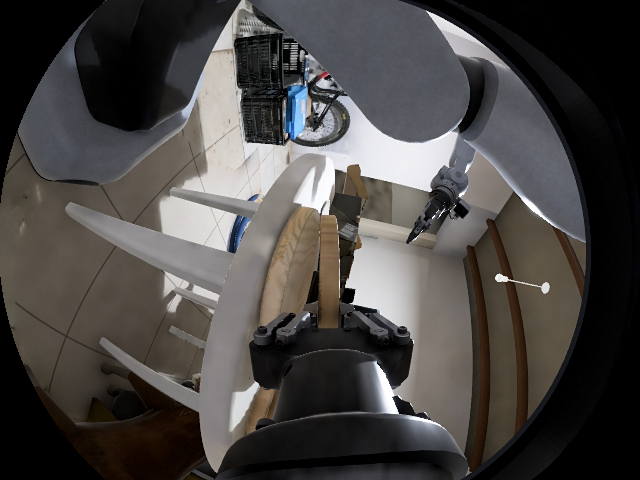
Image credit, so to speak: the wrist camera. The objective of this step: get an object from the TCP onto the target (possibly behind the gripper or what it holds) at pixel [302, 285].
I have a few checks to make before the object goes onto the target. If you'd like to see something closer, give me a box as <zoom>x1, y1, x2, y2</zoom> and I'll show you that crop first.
<zoom>150, 120, 460, 430</zoom>
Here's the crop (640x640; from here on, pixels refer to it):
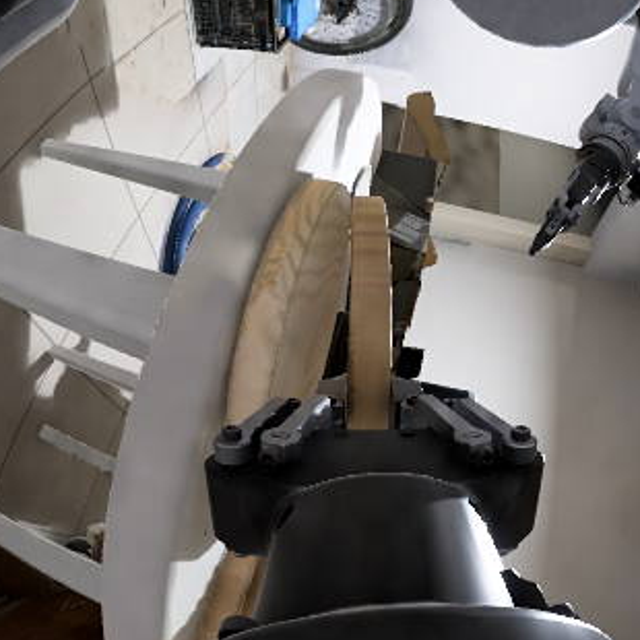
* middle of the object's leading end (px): x=349, y=351
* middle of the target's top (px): x=314, y=341
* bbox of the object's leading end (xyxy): [345, 197, 352, 507]
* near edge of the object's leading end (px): x=348, y=349
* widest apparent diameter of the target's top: 319 px
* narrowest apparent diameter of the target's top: 50 px
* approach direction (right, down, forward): [-0.97, -0.21, 0.11]
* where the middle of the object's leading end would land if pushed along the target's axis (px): x=316, y=343
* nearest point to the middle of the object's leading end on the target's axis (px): x=348, y=349

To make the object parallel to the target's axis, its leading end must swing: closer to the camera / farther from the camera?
farther

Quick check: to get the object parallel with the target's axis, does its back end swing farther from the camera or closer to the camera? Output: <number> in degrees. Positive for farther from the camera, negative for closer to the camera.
-3

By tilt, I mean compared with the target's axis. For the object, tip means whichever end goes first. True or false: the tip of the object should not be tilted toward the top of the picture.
False

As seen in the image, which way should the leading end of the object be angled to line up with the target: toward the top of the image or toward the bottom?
top
